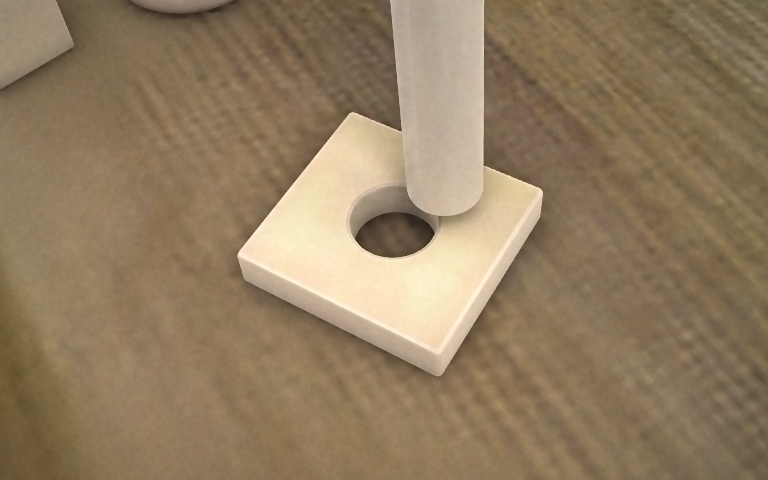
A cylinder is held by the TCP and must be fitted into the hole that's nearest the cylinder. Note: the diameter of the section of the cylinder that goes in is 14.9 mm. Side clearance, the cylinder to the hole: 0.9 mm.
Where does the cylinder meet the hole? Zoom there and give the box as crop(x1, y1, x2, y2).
crop(220, 0, 620, 400)
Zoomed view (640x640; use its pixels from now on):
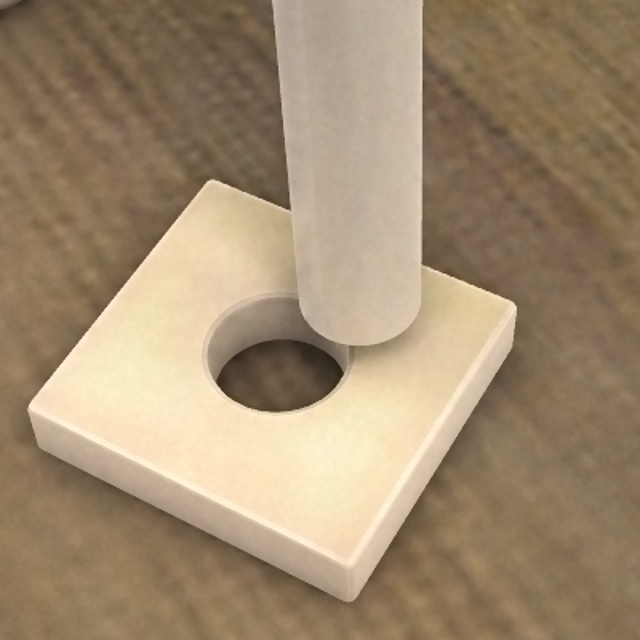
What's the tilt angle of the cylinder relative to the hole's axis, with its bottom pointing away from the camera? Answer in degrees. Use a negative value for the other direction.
-1
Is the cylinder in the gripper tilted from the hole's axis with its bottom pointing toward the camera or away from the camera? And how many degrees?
toward, 1°
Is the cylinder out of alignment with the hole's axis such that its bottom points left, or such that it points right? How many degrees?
0°
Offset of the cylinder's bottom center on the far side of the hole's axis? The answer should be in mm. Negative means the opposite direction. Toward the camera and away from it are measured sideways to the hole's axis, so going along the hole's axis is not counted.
4.3
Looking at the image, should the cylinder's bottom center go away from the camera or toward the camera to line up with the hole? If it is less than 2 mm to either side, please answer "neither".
toward
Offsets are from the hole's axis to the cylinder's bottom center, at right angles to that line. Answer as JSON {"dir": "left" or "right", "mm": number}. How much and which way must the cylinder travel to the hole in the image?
{"dir": "left", "mm": 10.2}
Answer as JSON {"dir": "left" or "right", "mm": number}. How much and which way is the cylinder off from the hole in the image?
{"dir": "right", "mm": 10.2}
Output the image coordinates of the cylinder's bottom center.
(359, 298)
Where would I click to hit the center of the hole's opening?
(277, 352)
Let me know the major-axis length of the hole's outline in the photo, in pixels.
141 px
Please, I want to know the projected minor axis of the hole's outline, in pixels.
112 px
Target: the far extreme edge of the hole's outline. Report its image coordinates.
(276, 296)
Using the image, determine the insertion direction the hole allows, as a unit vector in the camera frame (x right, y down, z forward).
[0.05, 0.58, 0.82]
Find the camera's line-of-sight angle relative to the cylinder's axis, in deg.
39°
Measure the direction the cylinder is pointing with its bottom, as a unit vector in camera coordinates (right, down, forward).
[0.06, 0.59, 0.80]
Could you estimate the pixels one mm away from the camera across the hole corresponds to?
6.6
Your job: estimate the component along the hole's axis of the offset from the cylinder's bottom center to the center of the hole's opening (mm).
4.4 mm
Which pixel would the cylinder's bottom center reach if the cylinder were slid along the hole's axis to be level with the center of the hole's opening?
(360, 321)
